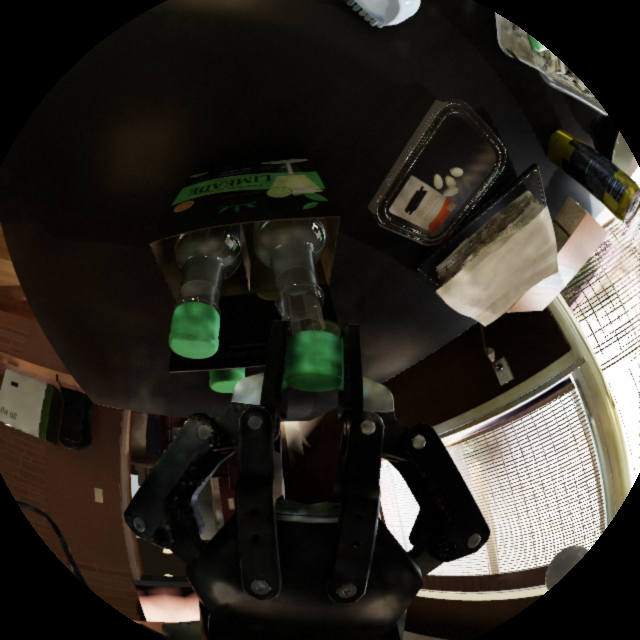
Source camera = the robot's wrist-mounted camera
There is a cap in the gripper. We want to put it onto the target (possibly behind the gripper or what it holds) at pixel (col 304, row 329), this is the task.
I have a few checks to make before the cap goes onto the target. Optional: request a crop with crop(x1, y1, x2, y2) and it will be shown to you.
crop(250, 280, 370, 400)
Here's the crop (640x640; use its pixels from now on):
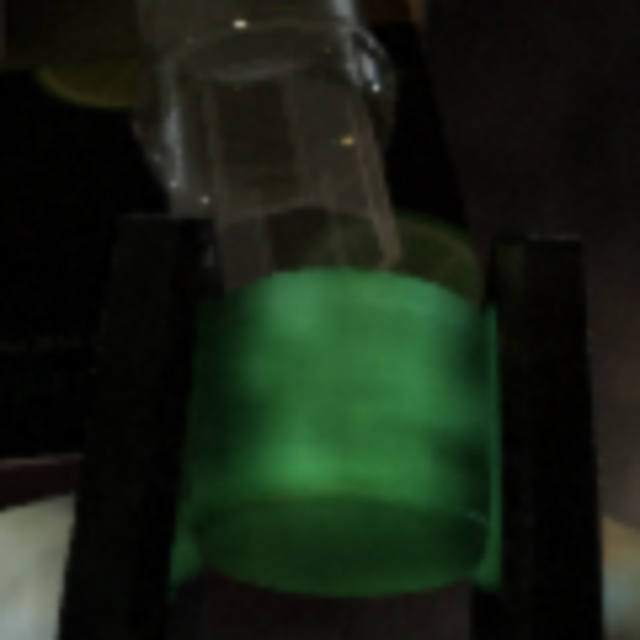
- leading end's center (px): [347, 344]
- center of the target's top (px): [291, 262]
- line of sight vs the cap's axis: 62°
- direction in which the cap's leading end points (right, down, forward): [0.02, -0.83, 0.56]
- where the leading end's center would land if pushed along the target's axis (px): [328, 247]

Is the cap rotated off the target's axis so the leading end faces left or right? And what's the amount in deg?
right, 12°

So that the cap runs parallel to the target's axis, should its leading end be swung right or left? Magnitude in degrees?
left, 12°

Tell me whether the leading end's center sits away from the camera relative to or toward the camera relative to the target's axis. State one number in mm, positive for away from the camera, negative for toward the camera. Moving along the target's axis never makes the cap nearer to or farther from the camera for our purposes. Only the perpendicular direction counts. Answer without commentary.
-1.3
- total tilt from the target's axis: 12°
